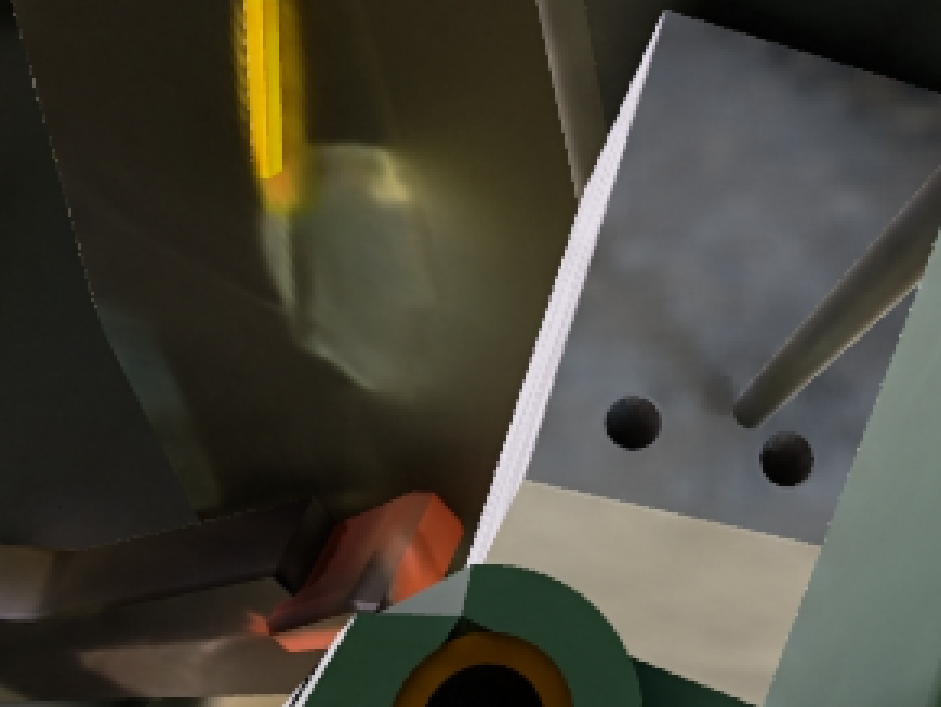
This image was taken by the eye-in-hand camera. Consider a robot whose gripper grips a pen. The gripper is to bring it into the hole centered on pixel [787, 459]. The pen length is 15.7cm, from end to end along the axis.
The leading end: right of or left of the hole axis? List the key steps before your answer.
Leading end at [746, 413], hole at [787, 459]
Gap along the axis ≈ 1.4 mm
Pushed straight in, it lands at [742, 419]
Its miss has a component of 50.7 px left
Scale that way ≈ 9.42 px/mm
Offset = 50.7 / 9.42 = 5.4 mm
So: Left
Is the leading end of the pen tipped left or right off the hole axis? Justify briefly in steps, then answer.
Leading end at [746, 413]
30 mm back along its center line: [872, 286]
If it were straight, that would be at [836, 273]
The difference has a component of 38.0 px right
At about 10.36 px/mm, that's 38.0 / 10.36 = 3.7 mm
Its tail end leans asin(3.7 / 30) = 7° that way, so its leading end points left
So: Left
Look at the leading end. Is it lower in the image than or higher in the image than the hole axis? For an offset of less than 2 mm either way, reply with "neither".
Higher
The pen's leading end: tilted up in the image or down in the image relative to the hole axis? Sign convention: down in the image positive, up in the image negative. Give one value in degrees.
-1
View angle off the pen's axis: 32°
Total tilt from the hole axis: 7°
